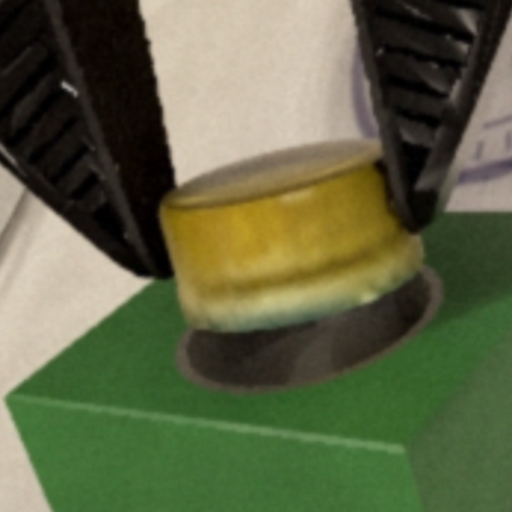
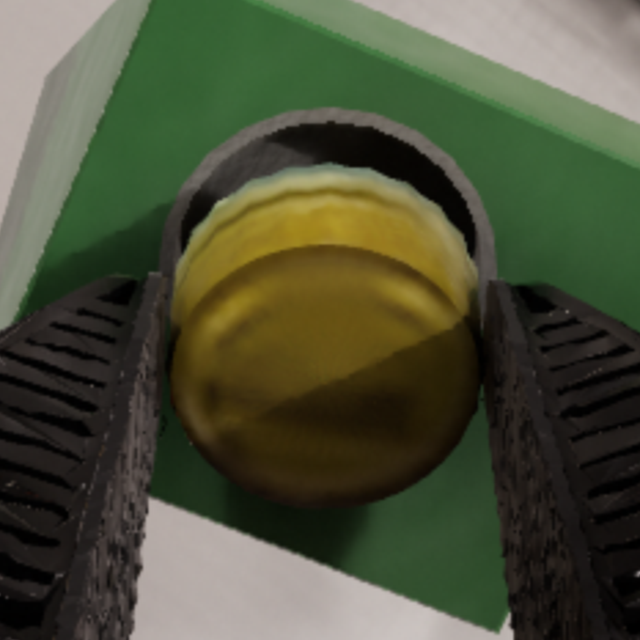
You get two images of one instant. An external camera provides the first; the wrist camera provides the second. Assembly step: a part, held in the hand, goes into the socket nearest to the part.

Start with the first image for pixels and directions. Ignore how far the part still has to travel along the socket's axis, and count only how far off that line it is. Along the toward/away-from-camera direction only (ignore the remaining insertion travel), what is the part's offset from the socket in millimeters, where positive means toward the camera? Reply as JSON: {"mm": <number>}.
{"mm": -1.6}
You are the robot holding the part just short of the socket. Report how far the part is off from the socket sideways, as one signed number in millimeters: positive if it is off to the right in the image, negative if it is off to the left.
+0.7 mm
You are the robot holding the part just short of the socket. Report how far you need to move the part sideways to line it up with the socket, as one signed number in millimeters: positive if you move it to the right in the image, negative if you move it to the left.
-0.7 mm
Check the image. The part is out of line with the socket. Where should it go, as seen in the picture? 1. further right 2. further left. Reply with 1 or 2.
2
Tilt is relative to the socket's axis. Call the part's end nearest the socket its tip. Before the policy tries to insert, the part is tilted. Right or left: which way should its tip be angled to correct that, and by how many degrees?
Right, 3 degrees
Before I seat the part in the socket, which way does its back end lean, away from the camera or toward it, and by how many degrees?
Away from the camera, by 8 degrees.
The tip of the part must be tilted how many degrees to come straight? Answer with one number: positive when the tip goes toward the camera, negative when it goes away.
-8°
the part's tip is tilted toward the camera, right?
yes
